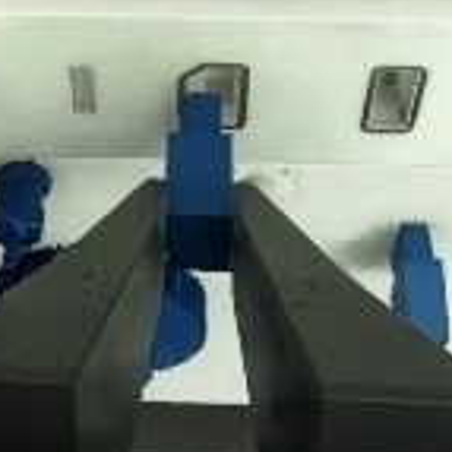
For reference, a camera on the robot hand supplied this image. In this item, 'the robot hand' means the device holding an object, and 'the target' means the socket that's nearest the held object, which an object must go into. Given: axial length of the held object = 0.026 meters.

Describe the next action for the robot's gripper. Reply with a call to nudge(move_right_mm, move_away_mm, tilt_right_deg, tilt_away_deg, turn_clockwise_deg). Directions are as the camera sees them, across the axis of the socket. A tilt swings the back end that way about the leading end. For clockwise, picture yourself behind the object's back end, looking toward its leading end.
nudge(2.4, 1.6, 1, -1, 0)

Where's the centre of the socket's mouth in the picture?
(212, 97)

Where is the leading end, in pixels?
(201, 116)

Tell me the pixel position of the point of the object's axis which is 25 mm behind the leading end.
(198, 238)

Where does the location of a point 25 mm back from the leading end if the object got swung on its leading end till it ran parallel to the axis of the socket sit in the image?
(201, 236)

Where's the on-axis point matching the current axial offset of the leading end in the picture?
(213, 120)

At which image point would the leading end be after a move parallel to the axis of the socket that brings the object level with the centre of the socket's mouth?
(201, 92)
